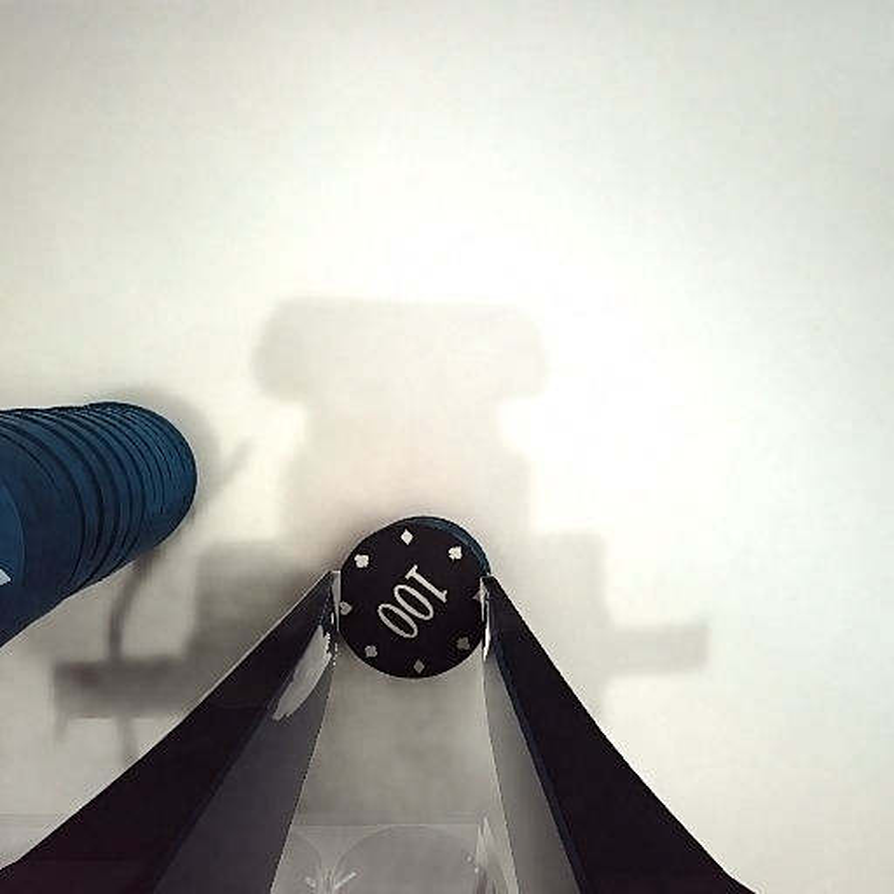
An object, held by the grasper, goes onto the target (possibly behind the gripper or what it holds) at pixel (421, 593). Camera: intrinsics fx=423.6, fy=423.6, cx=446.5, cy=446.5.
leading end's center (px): (413, 597)
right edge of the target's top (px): (492, 577)
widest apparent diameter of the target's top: 150 px
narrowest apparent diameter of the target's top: 141 px
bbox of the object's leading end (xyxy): [337, 521, 490, 671]
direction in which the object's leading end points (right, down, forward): [0.00, -0.06, 1.00]
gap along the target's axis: 5.7 mm
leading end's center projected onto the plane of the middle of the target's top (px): (412, 590)

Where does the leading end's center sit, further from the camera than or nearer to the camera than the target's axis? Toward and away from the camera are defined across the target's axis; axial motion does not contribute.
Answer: nearer

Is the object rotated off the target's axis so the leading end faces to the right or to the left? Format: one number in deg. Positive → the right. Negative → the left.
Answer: 7.9

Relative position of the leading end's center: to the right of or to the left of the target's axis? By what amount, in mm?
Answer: 2.2 mm left

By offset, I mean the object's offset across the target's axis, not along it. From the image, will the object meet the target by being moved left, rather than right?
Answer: No

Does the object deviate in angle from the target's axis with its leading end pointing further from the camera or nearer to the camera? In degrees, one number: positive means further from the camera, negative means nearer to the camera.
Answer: -2.9
